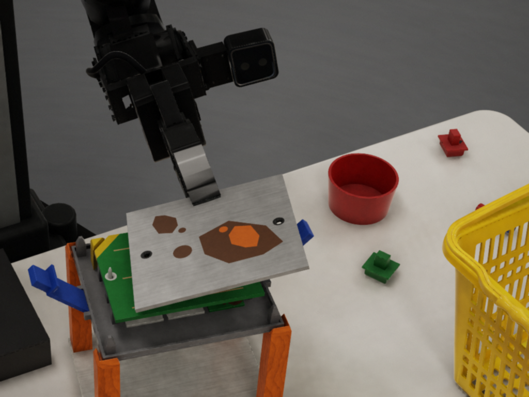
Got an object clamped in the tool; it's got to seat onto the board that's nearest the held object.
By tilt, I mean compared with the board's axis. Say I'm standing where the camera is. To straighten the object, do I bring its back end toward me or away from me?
Toward

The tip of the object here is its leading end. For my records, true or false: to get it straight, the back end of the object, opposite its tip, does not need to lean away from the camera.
True

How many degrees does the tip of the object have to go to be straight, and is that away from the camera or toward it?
3°, away from the camera

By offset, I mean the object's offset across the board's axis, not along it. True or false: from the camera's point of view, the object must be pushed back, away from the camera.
True

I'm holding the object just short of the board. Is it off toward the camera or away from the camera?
It's off toward the camera.

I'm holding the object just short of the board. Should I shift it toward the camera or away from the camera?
I should shift it away from the camera.

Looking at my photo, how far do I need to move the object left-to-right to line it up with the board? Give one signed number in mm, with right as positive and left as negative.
-30.6 mm

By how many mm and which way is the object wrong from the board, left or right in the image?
30.6 mm right

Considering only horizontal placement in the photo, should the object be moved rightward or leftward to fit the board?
It should be moved leftward.

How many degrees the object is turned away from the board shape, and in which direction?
9° clockwise

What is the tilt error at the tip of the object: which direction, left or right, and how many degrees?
Right, 15°

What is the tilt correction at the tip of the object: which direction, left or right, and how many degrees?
Left, 15°

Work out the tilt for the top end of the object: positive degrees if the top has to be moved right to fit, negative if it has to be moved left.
+15°
